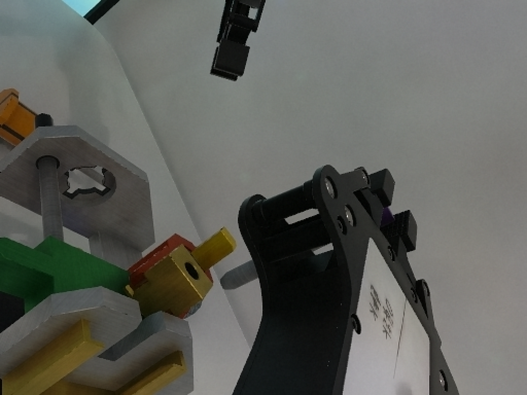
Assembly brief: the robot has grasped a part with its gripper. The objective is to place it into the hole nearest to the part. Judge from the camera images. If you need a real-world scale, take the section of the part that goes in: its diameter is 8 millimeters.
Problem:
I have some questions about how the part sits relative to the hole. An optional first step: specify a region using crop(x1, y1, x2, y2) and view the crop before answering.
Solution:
crop(160, 240, 280, 360)
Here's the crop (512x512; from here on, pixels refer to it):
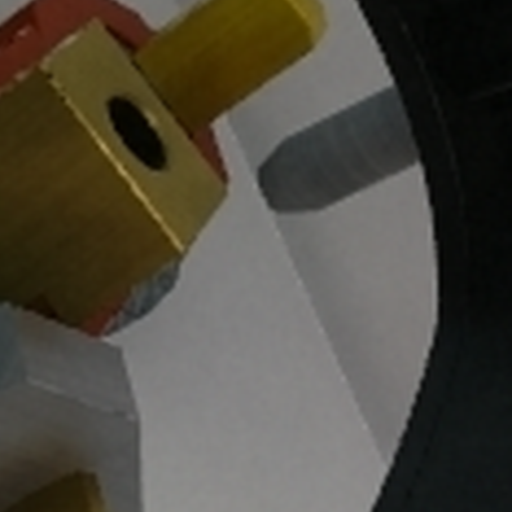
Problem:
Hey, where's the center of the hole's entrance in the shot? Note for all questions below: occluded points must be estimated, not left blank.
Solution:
(139, 131)
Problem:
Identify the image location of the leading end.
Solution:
(268, 190)
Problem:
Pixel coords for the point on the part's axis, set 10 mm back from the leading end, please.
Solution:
(354, 149)
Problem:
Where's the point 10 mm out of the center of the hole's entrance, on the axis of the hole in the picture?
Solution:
(212, 78)
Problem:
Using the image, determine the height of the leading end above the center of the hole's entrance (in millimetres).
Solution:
10
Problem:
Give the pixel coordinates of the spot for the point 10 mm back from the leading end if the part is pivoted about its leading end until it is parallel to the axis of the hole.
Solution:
(346, 135)
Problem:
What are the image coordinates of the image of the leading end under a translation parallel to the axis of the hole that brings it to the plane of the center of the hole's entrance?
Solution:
(190, 246)
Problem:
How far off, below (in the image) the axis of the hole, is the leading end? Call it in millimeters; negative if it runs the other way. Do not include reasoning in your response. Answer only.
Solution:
13
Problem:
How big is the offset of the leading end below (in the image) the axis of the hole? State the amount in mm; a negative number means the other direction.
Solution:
13
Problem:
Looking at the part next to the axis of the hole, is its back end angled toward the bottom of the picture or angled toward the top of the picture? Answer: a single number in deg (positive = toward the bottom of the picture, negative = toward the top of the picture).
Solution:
9
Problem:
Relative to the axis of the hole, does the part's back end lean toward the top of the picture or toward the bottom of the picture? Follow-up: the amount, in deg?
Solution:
9 degrees down
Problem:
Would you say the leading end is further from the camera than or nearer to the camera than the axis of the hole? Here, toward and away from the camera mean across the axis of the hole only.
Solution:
Nearer
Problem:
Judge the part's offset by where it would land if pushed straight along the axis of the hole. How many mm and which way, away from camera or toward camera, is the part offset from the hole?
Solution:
6 mm toward the camera.
